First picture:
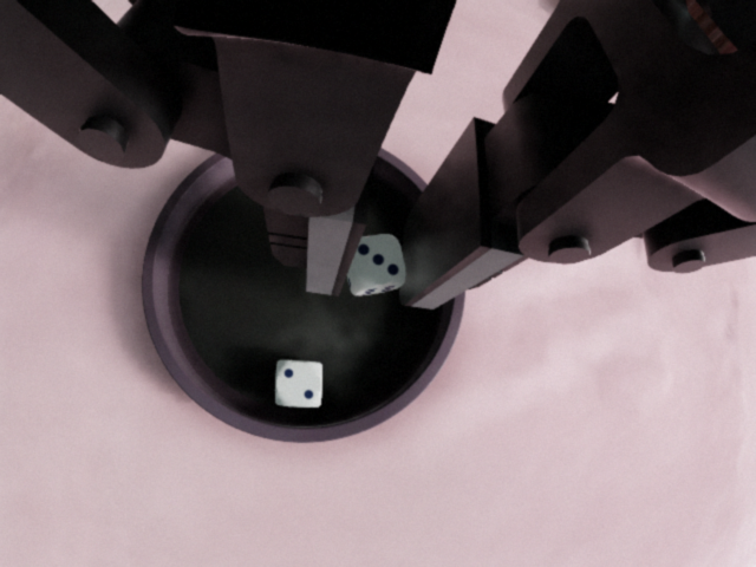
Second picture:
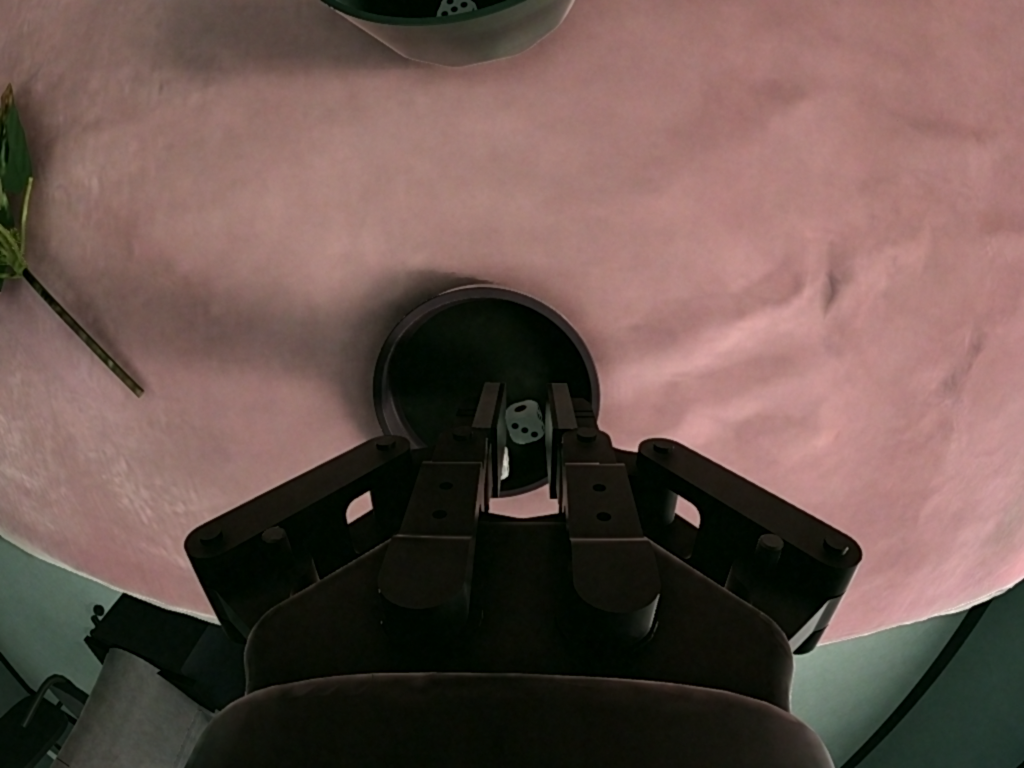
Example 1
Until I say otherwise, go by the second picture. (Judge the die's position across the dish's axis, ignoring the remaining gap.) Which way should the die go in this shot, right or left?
It should go left.
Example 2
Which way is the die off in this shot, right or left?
It's off to the right.
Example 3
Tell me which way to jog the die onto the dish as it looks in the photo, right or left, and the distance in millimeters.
Left, 15.0 millimeters
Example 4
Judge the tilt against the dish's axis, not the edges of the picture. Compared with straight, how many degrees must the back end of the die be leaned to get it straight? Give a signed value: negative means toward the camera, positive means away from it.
-5°
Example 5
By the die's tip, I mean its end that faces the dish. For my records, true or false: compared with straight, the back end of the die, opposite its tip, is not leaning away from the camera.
False
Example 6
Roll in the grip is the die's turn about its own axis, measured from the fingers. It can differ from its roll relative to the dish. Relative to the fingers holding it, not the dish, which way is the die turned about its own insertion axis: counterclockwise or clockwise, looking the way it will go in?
Counterclockwise
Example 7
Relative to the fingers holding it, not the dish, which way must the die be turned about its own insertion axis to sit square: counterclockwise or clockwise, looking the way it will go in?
Clockwise
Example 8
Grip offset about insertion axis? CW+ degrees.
-18°
